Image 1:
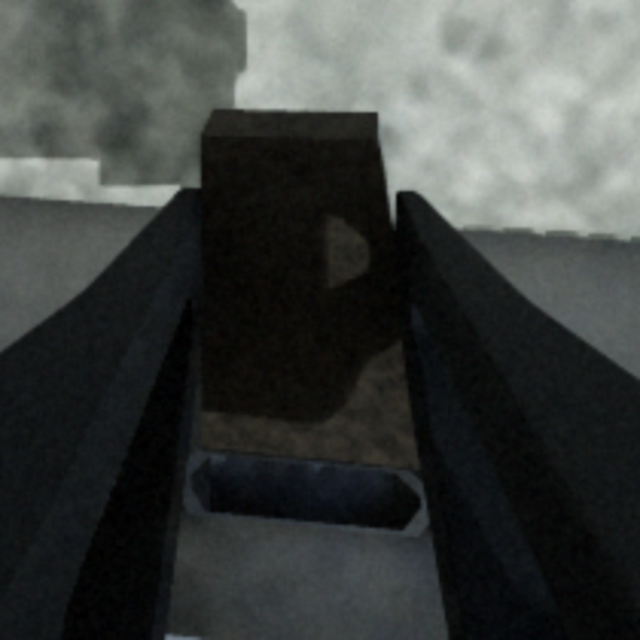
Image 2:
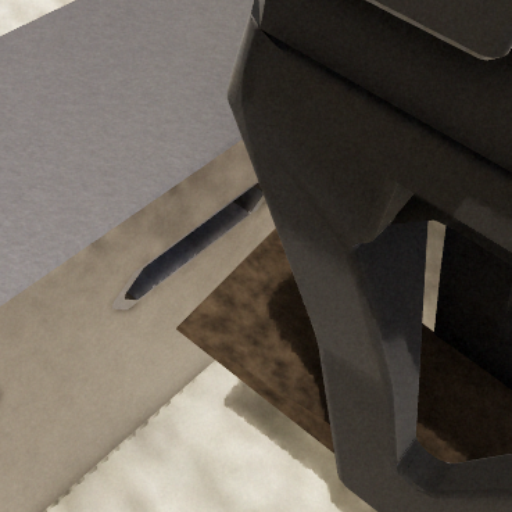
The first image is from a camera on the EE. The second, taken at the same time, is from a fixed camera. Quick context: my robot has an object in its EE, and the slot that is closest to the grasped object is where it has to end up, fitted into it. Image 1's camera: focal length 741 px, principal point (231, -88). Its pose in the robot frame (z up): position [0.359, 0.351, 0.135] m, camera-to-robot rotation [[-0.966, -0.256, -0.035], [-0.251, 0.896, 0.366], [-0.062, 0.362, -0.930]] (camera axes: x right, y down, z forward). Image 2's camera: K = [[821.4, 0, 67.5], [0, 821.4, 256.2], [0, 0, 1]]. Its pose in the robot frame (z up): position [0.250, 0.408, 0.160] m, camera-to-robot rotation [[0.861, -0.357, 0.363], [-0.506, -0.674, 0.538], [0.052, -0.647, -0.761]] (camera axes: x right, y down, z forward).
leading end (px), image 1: (309, 456)
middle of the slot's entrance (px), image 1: (304, 491)
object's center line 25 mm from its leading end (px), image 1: (303, 316)
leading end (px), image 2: (233, 269)
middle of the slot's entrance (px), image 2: (200, 239)
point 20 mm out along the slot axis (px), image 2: (297, 311)
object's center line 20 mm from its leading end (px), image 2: (333, 349)
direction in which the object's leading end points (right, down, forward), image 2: [-0.74, -0.62, 0.26]
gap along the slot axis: 7.6 mm
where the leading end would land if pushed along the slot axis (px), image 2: (197, 243)
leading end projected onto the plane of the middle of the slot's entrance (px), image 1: (307, 487)
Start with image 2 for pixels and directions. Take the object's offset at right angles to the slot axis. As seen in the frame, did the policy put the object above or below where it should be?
Below
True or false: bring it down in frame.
False
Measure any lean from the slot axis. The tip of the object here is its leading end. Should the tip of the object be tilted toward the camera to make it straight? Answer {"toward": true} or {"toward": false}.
{"toward": false}
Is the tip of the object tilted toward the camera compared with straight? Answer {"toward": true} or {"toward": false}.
{"toward": true}
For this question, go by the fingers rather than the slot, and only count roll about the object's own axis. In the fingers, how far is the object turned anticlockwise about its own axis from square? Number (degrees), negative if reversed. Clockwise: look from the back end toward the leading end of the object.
-5.9
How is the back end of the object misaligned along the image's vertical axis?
Tilted down
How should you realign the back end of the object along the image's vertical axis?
Tilt it up
